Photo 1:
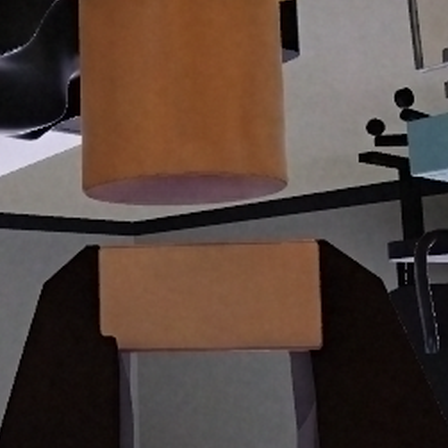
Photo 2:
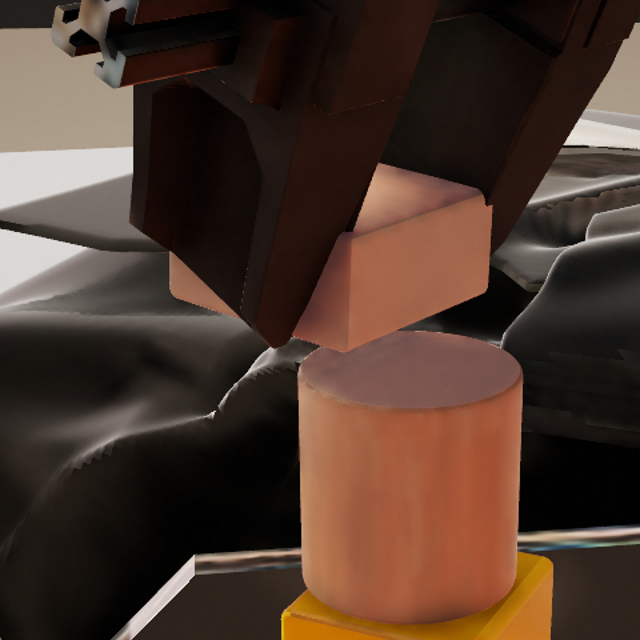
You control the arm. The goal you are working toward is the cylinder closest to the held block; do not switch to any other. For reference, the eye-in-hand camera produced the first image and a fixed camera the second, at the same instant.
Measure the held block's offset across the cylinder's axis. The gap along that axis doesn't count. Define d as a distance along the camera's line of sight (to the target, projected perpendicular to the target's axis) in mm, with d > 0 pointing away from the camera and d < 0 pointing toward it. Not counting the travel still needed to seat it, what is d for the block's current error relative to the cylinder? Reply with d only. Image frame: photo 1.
11
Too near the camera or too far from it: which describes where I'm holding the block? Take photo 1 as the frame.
Too far from it.
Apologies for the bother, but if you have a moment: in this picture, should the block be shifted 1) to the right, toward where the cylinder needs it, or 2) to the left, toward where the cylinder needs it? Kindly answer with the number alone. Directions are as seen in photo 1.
2
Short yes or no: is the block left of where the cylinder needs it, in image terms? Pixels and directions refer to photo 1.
No
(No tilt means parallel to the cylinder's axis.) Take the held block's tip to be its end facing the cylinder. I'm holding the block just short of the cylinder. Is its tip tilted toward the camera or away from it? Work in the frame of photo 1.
Away from the camera.
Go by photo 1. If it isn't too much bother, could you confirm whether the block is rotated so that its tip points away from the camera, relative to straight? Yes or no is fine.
Yes
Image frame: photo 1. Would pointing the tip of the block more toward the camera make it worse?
No
